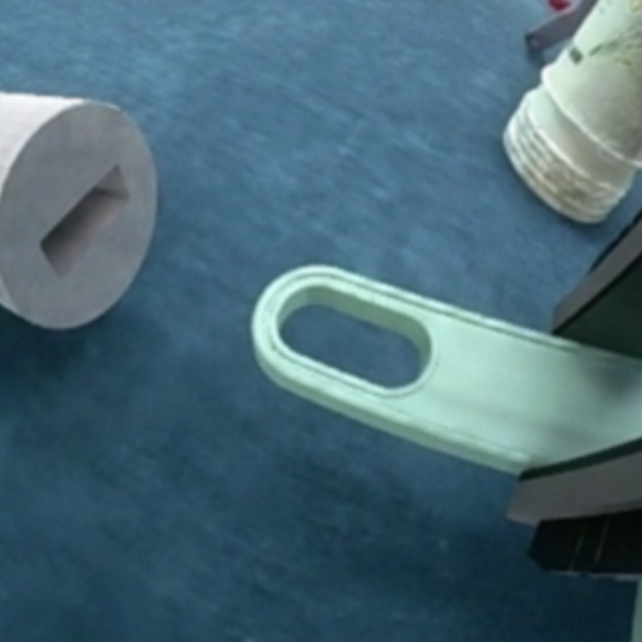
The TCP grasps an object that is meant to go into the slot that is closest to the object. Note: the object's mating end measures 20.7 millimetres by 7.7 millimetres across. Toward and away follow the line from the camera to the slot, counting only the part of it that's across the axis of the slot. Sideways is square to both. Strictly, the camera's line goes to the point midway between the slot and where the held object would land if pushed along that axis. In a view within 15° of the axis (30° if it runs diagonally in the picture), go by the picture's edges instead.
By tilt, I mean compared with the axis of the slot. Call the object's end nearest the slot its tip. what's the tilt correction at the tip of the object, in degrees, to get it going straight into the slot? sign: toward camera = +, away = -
-3°

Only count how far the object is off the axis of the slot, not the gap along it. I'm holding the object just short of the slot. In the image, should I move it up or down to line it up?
up

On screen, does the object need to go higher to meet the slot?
Yes

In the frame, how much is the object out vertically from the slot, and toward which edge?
6 mm, toward the bottom edge

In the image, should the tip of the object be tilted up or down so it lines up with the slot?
down

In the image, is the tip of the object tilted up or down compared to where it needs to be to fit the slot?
up

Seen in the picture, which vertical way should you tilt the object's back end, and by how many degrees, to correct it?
Up, 8°

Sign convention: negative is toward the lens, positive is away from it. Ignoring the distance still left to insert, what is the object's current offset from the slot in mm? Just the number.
11
